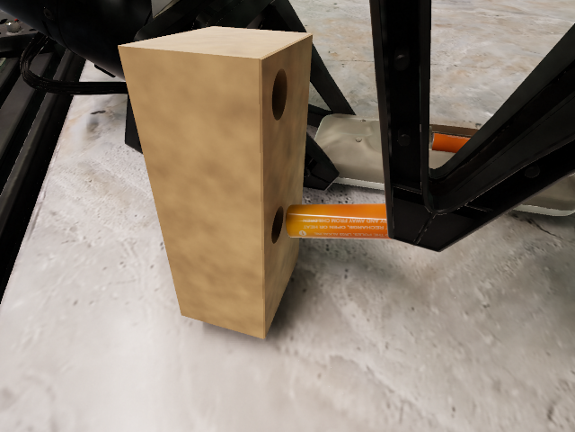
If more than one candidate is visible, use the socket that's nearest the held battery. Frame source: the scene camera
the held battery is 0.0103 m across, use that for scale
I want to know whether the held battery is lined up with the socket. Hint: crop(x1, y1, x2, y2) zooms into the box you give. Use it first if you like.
crop(240, 140, 420, 320)
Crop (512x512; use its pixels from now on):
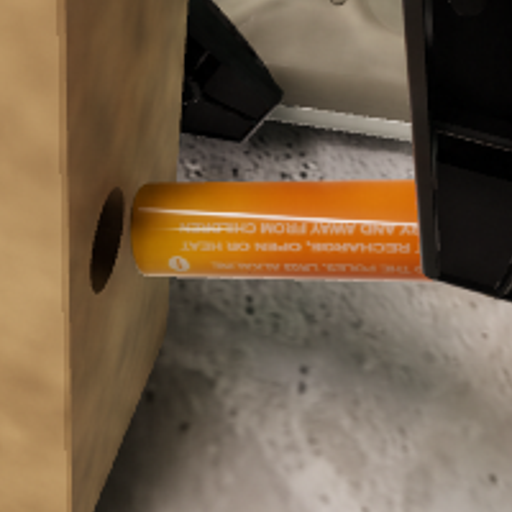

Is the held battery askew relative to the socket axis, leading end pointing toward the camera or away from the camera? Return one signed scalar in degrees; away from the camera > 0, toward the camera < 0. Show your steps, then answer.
If it were straight, the held battery would be seen about 78° from end-on
It's seen about 71° from end-on
Its tail end leans 78 - 71 = 7° toward the camera, so its leading end points away from the camera
So: 7

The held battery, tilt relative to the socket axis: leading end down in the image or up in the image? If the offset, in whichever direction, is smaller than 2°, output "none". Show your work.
Leading end at (141, 229)
20 mm back along its center line: (323, 230)
If it were straight, that would be at (321, 265)
The difference has a component of 34.5 px up in the image
At about 9.53 px/mm, that's 34.5 / 9.53 = 3.6 mm
Its tail end leans asin(3.6 / 20) = 10° that way, so its leading end points down in the image
So: down

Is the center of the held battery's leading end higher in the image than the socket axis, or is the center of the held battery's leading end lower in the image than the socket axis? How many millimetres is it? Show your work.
Leading end at (141, 229), socket at (108, 240)
Gap along the axis ≈ 2.9 mm
Pushed straight in, it lands at (115, 224)
Its miss has a component of 17.1 px up in the image
Scale that way ≈ 9.06 px/mm
Offset = 17.1 / 9.06 = 1.9 mm
So: 1.9 mm higher
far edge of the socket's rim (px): (120, 242)
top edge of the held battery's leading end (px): (142, 183)
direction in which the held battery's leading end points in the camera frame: [-0.94, 0.00, 0.34]
